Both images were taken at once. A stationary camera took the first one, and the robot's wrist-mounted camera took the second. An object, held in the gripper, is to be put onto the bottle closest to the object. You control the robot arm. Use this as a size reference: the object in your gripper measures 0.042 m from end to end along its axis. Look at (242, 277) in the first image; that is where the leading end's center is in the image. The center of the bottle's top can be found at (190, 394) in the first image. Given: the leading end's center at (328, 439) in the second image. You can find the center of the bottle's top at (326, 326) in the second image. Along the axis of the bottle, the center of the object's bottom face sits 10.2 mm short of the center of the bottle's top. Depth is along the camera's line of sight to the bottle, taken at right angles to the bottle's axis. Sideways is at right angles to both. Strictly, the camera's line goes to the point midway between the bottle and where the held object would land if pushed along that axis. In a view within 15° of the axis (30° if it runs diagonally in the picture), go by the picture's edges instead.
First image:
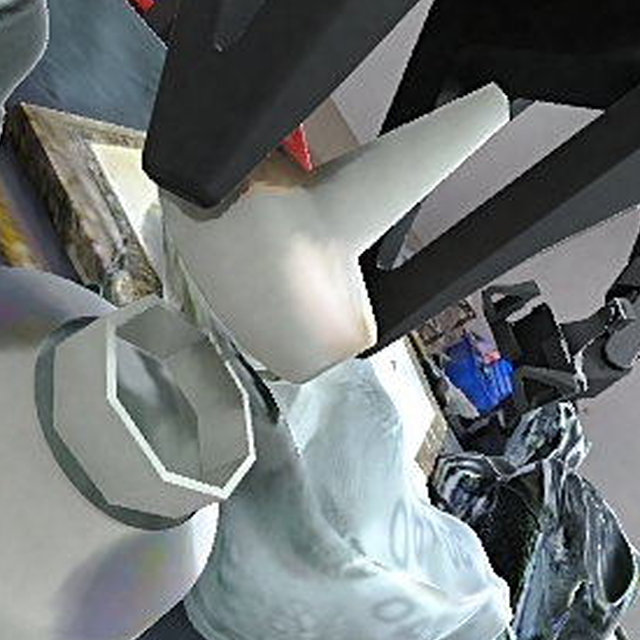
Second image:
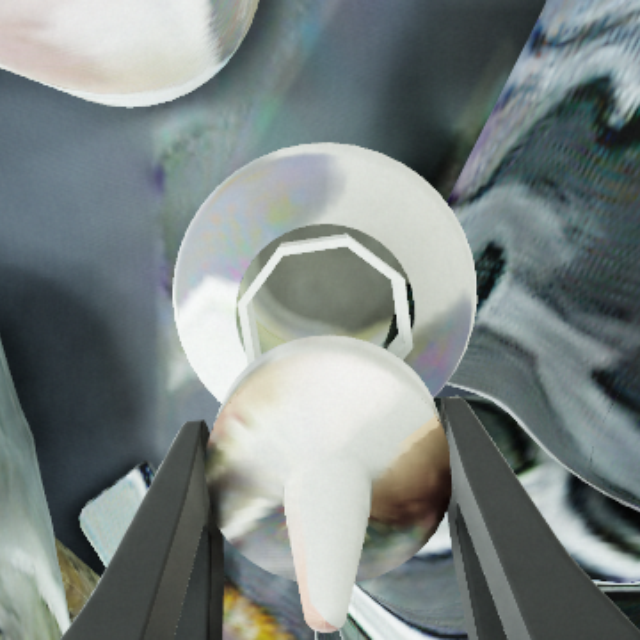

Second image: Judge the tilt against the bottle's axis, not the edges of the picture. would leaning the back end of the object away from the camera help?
no
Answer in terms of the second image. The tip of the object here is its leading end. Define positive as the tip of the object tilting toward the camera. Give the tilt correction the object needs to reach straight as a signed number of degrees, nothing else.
-7
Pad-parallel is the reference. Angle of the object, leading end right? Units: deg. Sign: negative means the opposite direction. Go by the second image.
1
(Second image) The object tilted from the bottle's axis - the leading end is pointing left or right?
right
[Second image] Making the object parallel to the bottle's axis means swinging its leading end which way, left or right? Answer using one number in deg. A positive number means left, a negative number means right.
2
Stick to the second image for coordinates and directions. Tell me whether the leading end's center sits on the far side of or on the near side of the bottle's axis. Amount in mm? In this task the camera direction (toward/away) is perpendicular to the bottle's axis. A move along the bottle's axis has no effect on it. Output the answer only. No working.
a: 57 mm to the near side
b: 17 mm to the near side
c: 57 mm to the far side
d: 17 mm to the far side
d
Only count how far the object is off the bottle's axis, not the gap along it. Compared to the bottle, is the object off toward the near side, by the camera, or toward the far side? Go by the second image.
Toward the far side, 17 mm.
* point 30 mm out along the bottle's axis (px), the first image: (373, 301)
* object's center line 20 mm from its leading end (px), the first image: (356, 199)
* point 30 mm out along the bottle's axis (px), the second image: (329, 371)
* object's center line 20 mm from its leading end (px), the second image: (327, 507)
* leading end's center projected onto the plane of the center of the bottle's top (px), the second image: (327, 419)
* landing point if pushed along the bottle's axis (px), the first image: (192, 307)
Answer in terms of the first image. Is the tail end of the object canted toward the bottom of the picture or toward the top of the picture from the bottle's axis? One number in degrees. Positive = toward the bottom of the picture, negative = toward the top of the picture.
-3
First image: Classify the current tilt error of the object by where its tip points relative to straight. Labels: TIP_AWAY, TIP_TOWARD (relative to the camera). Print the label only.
TIP_TOWARD
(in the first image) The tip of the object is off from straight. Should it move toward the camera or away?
away
